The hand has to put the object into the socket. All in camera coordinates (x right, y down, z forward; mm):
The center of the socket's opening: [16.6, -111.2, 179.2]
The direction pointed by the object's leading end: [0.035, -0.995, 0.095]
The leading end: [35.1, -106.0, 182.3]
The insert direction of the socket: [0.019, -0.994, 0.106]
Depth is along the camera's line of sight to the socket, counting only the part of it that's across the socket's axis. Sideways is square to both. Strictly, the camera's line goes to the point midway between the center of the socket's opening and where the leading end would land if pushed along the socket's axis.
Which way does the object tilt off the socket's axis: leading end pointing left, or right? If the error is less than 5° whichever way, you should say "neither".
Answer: neither

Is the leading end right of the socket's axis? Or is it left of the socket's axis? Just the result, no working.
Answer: Right

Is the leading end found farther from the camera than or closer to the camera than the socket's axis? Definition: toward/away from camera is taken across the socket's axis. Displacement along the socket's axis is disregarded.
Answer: Farther
